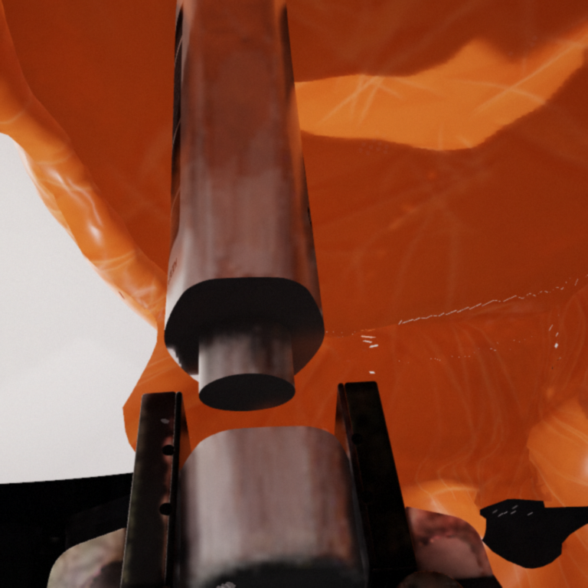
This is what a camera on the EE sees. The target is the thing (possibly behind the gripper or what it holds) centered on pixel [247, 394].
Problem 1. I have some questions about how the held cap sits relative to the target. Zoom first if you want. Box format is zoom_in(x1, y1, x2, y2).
zoom_in(130, 290, 420, 580)
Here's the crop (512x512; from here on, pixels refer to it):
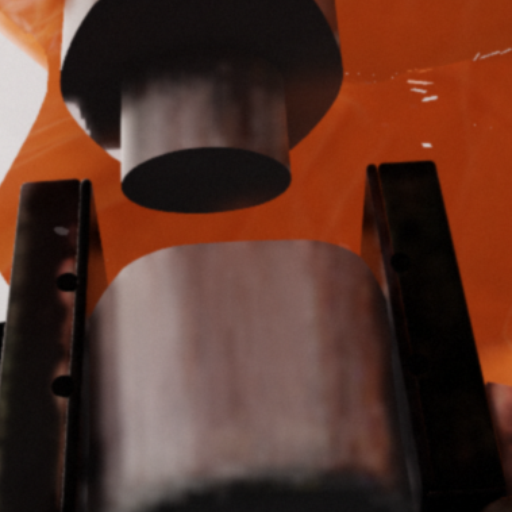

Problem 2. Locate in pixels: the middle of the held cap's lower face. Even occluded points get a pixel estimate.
(237, 344)

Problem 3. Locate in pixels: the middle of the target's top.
(206, 184)

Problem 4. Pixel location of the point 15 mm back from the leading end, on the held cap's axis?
(246, 496)

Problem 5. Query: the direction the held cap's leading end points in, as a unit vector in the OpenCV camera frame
[-0.08, -0.79, 0.61]

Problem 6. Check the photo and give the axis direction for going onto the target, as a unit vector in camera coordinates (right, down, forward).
[-0.07, -0.85, 0.51]

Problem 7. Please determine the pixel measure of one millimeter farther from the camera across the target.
3.7

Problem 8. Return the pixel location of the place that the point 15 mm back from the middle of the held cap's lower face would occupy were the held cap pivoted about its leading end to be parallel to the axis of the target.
(245, 500)

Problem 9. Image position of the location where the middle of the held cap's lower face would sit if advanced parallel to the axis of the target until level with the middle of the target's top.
(230, 193)

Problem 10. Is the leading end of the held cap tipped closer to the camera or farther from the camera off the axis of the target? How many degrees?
Farther, 7°

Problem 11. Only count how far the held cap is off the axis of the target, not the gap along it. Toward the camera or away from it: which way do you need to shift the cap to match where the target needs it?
Toward

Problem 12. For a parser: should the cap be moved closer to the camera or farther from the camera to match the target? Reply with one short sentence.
It should be moved closer to the camera.

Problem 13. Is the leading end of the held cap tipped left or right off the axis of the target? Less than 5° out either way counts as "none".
none
